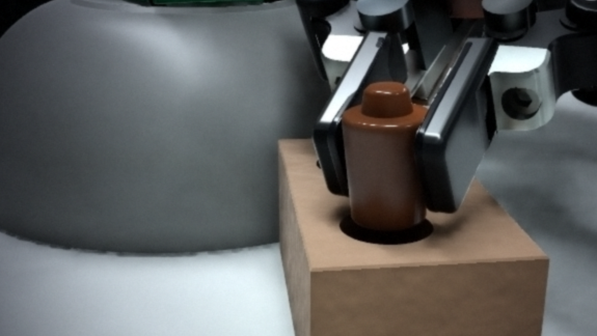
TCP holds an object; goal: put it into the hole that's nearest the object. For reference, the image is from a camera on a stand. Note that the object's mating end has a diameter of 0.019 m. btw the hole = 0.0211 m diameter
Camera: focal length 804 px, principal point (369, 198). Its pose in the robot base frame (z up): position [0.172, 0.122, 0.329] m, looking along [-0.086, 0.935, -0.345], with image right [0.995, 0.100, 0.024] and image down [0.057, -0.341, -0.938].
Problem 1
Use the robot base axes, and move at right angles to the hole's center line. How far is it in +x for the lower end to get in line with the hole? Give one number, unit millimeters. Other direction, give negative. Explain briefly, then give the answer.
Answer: Move right ≈ -0.4 mm, along [1.00, 0.07, 0.00]
Move away from the camera ≈ -1.9 mm, along [-0.07, 1.00, 0.00]
x: -0.4 × 1.0 + -1.9 × -0.07 = -0.3 mm
So: -0.3
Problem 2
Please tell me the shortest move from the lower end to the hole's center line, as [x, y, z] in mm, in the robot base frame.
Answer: [-0.3, -2.0, 0.0]
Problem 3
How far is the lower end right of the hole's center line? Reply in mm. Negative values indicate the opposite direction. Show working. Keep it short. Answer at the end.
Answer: Lower end at (388, 215), hole at (386, 226)
Gap along the axis ≈ 1.7 mm
Pushed straight in, it lands at (388, 222)
Its miss has a component of 2.0 px right
Scale that way ≈ 4.43 px/mm
Offset = 2.0 / 4.43 = 0.5 mm
So: 0.5
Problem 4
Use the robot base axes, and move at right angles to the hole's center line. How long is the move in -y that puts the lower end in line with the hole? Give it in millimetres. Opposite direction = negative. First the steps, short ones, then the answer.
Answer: Move right ≈ -0.4 mm, along [1.00, 0.07, 0.00]
Move away from the camera ≈ -1.9 mm, along [-0.07, 1.00, 0.00]
y: -0.4 × 0.07 + -1.9 × 1.0 = -1.9 mm
So: 1.9
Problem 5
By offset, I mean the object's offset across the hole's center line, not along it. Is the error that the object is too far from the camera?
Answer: Yes
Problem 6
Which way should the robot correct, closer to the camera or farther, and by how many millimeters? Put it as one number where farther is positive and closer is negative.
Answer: -1.9 mm
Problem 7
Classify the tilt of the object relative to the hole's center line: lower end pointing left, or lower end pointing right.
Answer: Right
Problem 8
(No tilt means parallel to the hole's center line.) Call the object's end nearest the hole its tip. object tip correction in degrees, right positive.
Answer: -3
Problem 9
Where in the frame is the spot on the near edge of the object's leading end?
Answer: (388, 231)
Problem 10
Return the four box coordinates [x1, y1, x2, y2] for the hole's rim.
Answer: [339, 209, 433, 244]
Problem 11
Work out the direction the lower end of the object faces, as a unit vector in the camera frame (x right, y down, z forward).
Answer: [0.03, 0.93, 0.37]
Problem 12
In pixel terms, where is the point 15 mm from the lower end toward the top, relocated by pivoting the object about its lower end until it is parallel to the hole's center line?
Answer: (391, 152)
